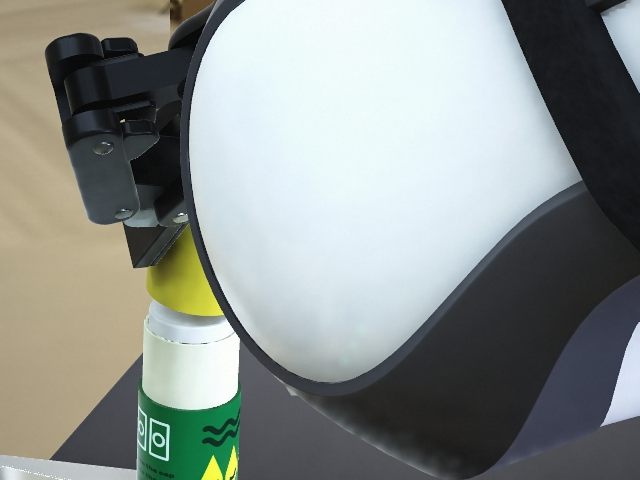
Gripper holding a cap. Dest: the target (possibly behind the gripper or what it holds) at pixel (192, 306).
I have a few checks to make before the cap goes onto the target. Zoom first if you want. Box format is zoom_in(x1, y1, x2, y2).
zoom_in(100, 210, 310, 420)
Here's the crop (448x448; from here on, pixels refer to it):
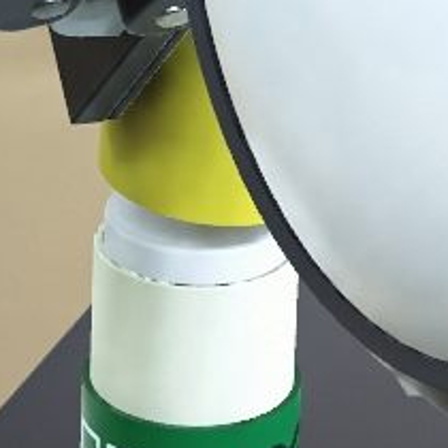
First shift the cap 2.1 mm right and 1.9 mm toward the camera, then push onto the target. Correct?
No. That move goes the wrong way. Tilt the cap's upper end 3 degrees left and 3 degrees away from the camera, pivoting on its lower end. Move the cap 2.1 mm left and 1.9 mm toward the camera. Then guide it straight on.
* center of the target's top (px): [197, 206]
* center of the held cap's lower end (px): [215, 167]
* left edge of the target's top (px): [104, 203]
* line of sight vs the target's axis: 63 degrees
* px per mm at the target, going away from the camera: 3.4
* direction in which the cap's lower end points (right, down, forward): [-0.11, 0.88, 0.47]
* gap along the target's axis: 4.9 mm
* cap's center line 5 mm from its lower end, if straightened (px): [216, 133]
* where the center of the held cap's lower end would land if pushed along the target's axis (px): [214, 200]
